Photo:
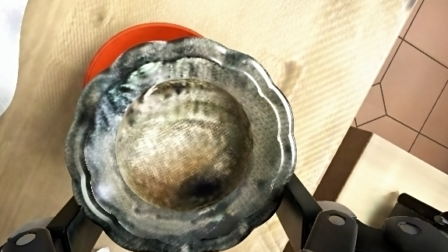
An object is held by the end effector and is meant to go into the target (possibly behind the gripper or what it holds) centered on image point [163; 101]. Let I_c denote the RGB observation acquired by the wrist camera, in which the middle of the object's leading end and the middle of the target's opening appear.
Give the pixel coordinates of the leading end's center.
(186,137)

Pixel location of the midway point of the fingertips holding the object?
(193,178)

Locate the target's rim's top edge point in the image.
(160,25)

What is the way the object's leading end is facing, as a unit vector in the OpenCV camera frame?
[-0.14, -0.14, 0.98]

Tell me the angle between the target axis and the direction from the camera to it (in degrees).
7

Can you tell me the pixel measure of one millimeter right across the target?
2.1

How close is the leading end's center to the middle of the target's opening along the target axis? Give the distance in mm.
Can't tell exactly when looking along the axis: about 0 to 11 mm. A side view would settle it.

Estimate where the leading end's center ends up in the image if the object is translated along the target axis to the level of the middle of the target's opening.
(185,137)

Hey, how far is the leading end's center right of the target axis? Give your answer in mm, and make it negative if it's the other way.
+10.7

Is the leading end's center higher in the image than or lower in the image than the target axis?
Lower

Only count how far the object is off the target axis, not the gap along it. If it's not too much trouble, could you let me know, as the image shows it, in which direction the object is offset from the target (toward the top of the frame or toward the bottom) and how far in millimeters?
Toward the bottom of the frame, 18.4 mm
